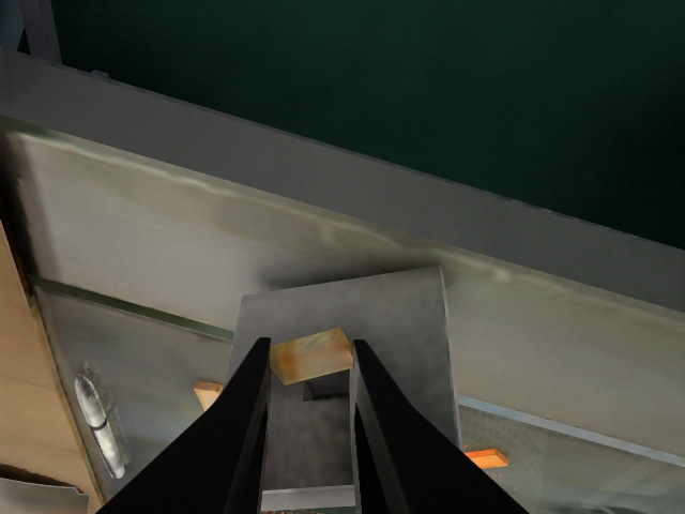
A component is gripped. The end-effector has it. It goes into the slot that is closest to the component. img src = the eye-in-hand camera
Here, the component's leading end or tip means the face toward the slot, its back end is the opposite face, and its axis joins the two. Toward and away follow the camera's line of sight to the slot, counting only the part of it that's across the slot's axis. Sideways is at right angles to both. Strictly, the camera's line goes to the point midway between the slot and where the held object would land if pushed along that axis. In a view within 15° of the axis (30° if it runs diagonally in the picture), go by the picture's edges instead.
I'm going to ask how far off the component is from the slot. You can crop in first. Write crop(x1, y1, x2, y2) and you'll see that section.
crop(240, 330, 400, 490)
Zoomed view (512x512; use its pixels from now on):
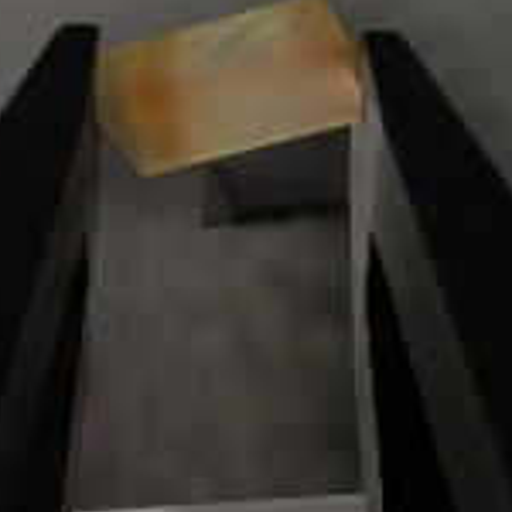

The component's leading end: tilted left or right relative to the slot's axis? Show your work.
Leading end at (257, 128)
10 mm back along its center line: (209, 59)
If it were straight, that would be at (217, 55)
The difference has a component of 8.9 px left
At about 13.74 px/mm, that's 8.9 / 13.74 = 0.6 mm
Its back end leans asin(0.6 / 10) = 3° that way, so its leading end points right
Answer: Right

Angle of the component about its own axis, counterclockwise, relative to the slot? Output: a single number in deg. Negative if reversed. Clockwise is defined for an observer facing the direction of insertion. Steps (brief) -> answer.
Across its leading end, its midline runs from (143, 157) to (375, 98)
Matched to the slot, that would run from (143, 145) to (375, 110)
So it's rolled about 6° counterclockwise
Answer: 6
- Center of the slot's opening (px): (329, 183)
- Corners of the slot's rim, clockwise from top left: (207, 166), (458, 137), (459, 202), (200, 229)
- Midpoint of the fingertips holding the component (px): (228, 86)
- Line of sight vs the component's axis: 38°
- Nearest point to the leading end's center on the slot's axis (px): (287, 104)
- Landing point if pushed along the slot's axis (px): (301, 206)
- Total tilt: 4°
